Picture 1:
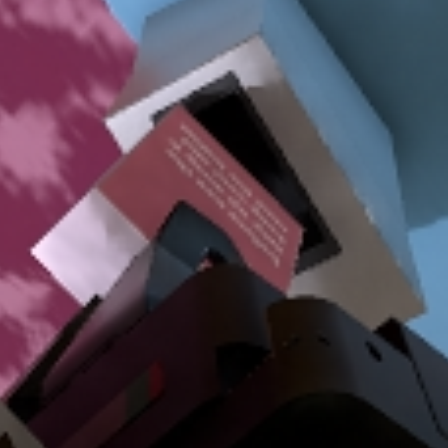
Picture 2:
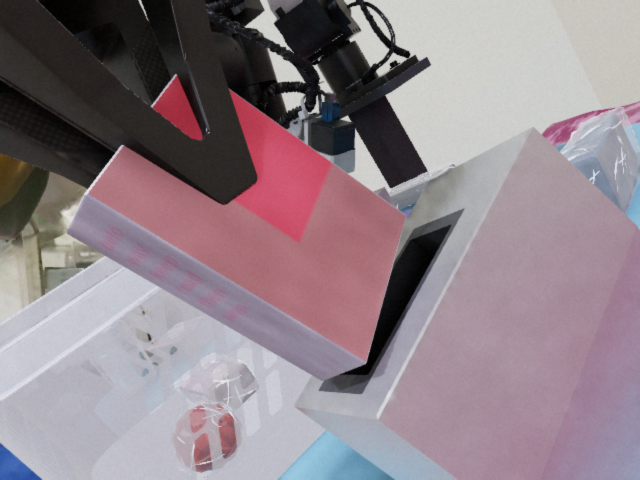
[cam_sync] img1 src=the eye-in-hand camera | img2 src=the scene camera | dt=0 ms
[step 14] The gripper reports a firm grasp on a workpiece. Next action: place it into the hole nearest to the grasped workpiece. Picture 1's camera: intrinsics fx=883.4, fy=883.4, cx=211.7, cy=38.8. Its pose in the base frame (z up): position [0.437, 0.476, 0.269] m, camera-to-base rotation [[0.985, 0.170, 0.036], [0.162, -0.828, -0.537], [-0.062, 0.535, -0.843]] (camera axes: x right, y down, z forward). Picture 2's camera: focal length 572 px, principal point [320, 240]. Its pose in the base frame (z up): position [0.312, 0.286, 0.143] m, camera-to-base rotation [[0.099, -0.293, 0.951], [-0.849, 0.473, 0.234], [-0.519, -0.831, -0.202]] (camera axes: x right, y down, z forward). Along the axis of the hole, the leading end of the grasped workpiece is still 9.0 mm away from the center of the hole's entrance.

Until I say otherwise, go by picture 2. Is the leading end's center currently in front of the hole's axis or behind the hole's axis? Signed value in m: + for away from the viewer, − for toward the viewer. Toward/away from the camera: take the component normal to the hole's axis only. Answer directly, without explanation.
-0.007
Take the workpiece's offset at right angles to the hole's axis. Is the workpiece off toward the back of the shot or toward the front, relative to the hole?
Toward the front
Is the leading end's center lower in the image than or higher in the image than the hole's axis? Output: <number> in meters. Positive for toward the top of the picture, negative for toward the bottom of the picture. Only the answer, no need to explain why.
-0.003
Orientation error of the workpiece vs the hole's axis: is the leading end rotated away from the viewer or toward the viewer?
Away
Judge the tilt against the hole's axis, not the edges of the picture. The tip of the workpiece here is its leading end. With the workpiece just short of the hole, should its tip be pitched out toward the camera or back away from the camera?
Out toward the camera
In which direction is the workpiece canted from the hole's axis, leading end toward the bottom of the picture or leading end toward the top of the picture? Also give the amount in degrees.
Up, 5.3°
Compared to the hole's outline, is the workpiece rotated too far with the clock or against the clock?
against
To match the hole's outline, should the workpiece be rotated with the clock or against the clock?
with
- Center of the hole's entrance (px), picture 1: [247, 184]
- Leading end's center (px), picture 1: [216, 188]
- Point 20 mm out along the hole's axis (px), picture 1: [243, 216]
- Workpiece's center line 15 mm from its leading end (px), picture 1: [205, 208]
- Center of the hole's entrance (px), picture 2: [391, 299]
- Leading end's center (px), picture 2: [366, 295]
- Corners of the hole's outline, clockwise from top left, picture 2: [410, 239], [452, 224], [368, 375], [331, 374]
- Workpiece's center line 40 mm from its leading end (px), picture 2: [239, 212]
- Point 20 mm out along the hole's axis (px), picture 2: [337, 255]
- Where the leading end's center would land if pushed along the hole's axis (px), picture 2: [391, 315]
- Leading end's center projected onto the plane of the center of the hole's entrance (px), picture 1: [219, 175]
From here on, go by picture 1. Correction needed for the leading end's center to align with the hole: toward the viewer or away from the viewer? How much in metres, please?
Away, 0.001 m
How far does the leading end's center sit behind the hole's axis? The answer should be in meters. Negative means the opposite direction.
-0.001
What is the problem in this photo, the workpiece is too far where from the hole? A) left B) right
A
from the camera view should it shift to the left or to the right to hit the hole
to the right
